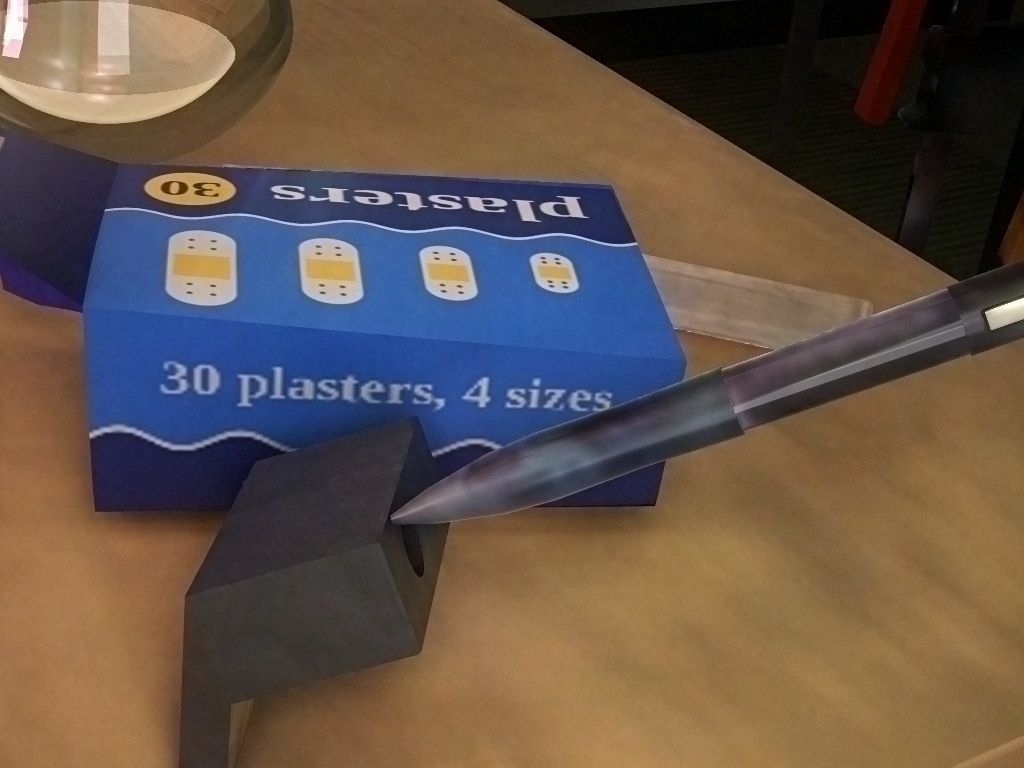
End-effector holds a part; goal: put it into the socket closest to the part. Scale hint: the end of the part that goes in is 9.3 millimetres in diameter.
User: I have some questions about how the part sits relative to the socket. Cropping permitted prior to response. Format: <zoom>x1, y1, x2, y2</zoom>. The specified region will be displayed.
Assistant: <zoom>300, 340, 630, 670</zoom>
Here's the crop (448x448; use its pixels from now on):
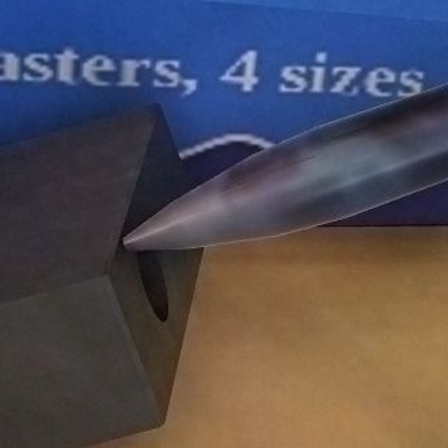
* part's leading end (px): [125, 244]
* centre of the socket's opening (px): [152, 277]
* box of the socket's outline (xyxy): [136, 234, 168, 321]
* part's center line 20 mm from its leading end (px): [304, 181]
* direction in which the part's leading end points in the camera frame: [-0.93, 0.33, 0.18]

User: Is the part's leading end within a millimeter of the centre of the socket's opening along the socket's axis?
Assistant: yes
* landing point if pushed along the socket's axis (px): [121, 245]

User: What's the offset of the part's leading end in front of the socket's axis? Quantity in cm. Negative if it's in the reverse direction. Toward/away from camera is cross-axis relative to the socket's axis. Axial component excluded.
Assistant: 1.0

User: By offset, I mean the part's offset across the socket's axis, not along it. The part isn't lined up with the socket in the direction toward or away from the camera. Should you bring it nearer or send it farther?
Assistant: Farther

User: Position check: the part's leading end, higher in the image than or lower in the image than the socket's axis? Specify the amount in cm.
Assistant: 0.4 cm higher

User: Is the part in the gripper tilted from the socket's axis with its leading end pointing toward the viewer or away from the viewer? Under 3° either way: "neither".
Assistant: neither
